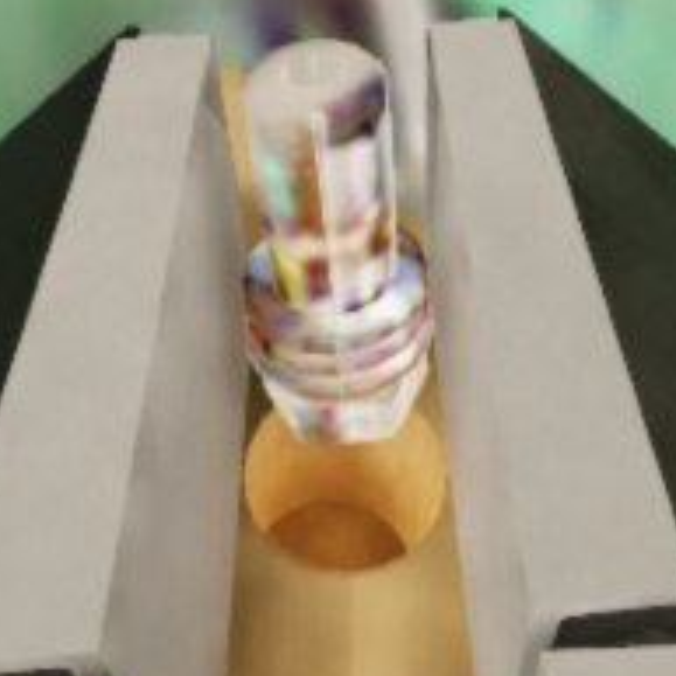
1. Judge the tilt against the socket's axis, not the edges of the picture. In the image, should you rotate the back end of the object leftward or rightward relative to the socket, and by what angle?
Rightward, 9°

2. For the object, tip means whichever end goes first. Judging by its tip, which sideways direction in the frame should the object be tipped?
Left

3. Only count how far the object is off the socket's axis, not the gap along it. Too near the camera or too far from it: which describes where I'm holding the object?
Too far from it.

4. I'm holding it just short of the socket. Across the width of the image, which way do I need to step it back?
To the right.

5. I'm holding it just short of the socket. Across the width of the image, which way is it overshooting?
To the left.
